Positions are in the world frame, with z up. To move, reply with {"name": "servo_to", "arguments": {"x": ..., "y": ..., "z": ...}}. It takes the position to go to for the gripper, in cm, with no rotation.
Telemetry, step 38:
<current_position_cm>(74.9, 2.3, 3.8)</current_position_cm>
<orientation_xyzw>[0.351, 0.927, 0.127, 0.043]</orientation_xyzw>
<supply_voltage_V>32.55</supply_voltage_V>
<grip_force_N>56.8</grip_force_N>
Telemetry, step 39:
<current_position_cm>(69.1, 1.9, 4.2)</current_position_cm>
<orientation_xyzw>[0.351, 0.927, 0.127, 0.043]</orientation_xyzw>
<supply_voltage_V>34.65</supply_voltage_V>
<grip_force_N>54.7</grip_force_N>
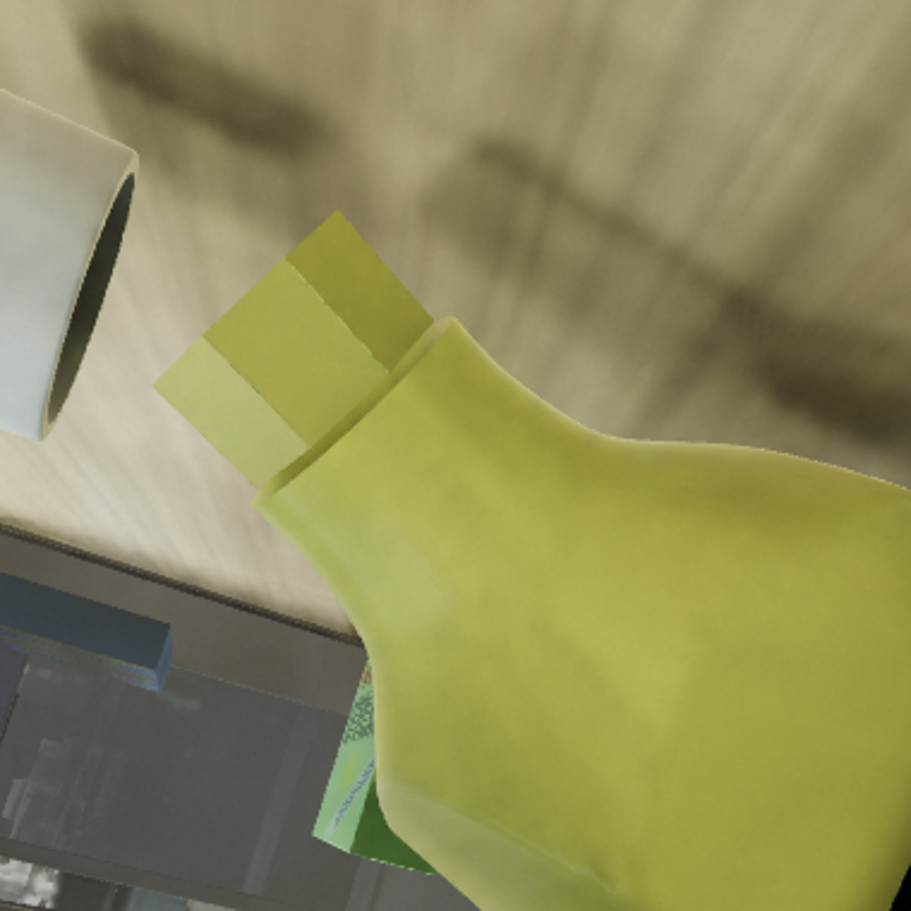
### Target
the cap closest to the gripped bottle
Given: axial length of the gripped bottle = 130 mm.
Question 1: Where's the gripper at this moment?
(69.1, 1.9, 4.2)
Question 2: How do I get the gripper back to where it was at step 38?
{"name": "servo_to", "arguments": {"x": 74.9, "y": 2.3, "z": 3.8}}
